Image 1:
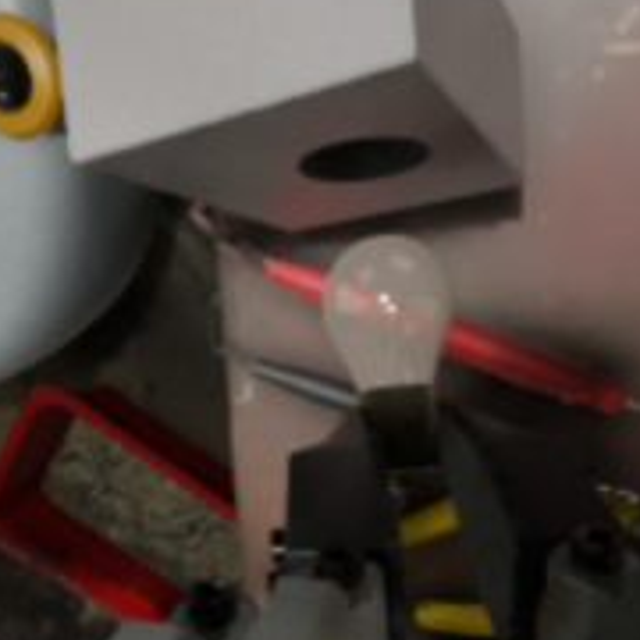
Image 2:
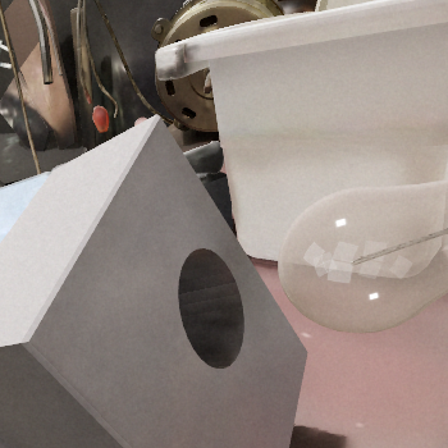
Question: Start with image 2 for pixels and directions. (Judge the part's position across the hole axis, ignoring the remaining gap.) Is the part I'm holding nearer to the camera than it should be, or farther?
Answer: It's farther than it should be.
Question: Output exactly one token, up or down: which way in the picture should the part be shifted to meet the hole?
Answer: down
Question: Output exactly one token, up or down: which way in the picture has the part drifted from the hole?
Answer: up
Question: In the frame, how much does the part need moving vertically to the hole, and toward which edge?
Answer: 1.9 mm, toward the bottom edge
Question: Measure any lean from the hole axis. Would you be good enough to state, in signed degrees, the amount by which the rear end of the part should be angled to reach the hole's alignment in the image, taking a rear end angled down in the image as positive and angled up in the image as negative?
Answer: +8°
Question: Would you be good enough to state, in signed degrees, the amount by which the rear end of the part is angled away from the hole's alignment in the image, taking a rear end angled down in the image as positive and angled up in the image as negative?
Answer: -8°
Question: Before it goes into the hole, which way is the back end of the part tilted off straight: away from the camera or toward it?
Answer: The back end is tilted 2° toward the camera.
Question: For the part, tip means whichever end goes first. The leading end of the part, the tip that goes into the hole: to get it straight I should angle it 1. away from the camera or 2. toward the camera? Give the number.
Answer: 2
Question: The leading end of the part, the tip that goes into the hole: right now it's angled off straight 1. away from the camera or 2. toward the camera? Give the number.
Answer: 1
